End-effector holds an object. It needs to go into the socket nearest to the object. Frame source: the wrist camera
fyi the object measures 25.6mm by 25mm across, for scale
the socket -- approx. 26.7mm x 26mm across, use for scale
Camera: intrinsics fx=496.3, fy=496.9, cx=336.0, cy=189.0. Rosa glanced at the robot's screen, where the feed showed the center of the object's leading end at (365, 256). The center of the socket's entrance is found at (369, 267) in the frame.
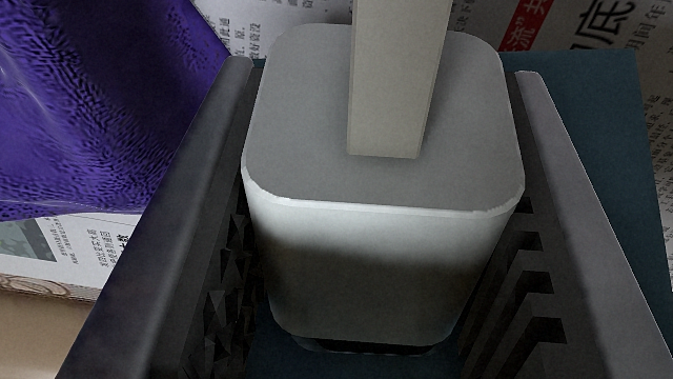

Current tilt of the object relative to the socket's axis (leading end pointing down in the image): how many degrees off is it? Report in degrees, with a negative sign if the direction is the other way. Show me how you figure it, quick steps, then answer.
Leading end at (365, 256)
30 mm back along its center line: (383, 100)
If it were straight, that would be at (343, 196)
The difference has a component of 102.0 px up in the image
At about 10.05 px/mm, that's 102.0 / 10.05 = 10.1 mm
Its rear end leans asin(10.1 / 30) = 20° that way, so its leading end points down in the image
Answer: 20
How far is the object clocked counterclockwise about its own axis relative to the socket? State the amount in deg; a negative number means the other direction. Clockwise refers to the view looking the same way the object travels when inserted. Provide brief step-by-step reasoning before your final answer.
Across its leading end, its midline runs from (279, 250) to (451, 263)
Matched to the socket, that would run from (279, 251) to (451, 262)
So it's rolled about 1° clockwise
Answer: -1
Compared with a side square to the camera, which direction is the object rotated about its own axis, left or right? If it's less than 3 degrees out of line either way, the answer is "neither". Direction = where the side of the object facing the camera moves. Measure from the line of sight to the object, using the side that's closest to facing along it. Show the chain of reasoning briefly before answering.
Across its leading end, its midline runs from (279, 250) to (451, 263)
Square to the camera, that would run from (280, 245) to (452, 268)
So it's rolled about 4° right
Answer: right
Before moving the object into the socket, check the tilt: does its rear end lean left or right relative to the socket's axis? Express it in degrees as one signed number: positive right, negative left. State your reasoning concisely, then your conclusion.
Leading end at (365, 256)
30 mm back along its center line: (383, 100)
If it were straight, that would be at (343, 196)
The difference has a component of 41.2 px right
At about 10.86 px/mm, that's 41.2 / 10.86 = 3.8 mm
Its rear end leans asin(3.8 / 30) = 7° that way, so its leading end points left
Answer: 7
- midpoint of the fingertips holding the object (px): (374, 140)
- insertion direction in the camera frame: [0.12, 0.30, 0.95]
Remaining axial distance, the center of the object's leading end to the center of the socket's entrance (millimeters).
Can't tell exactly from nearly end-on: roughly 7 to 18 mm. A look from the side would settle it.
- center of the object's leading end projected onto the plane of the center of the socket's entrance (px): (368, 266)
